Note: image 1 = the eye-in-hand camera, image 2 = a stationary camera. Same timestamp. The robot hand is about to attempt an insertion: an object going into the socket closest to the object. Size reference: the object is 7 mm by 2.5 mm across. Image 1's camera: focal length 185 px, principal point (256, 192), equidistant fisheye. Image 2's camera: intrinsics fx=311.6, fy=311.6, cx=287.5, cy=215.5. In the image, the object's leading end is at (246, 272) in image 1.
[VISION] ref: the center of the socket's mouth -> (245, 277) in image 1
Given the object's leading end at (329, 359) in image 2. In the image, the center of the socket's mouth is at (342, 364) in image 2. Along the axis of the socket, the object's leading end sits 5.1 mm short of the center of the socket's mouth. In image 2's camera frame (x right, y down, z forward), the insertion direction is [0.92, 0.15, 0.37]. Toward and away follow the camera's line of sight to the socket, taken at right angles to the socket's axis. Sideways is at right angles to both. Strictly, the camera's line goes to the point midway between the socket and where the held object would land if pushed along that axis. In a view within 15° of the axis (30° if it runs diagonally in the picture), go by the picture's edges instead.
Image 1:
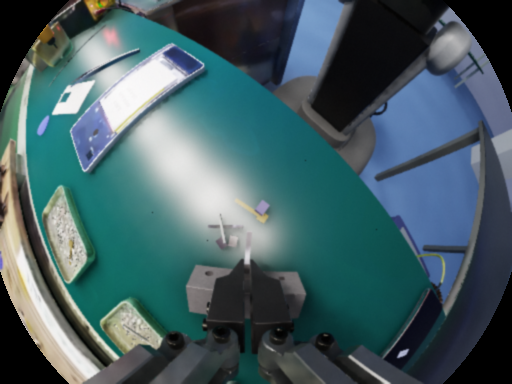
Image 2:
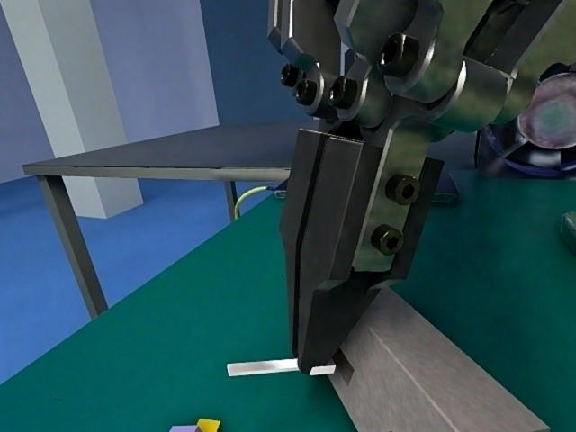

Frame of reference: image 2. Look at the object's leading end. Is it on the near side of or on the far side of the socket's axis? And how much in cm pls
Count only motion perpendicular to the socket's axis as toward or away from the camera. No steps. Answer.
0.14 cm to the near side

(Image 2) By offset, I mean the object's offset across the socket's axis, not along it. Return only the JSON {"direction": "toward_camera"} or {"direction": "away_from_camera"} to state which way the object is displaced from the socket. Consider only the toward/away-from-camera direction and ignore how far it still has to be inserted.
{"direction": "toward_camera"}

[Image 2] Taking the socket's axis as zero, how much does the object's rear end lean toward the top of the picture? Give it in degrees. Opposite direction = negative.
-2

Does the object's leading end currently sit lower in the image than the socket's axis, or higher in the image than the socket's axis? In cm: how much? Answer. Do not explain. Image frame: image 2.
0.13 cm higher

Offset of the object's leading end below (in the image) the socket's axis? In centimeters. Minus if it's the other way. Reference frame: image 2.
-0.13
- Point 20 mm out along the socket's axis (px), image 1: (248, 251)
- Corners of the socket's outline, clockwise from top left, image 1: (238, 274), (253, 275), (253, 280), (237, 279)
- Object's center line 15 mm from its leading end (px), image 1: (247, 251)
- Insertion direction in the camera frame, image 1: [-0.10, 0.98, 0.18]
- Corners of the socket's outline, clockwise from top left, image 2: (337, 344), (354, 370), (348, 386), (331, 359)
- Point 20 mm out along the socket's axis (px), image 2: (277, 366)
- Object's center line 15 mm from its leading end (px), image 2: (278, 363)
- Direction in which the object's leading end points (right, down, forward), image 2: [0.93, 0.10, 0.36]
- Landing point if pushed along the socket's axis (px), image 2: (344, 359)
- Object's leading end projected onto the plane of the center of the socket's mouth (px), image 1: (245, 278)
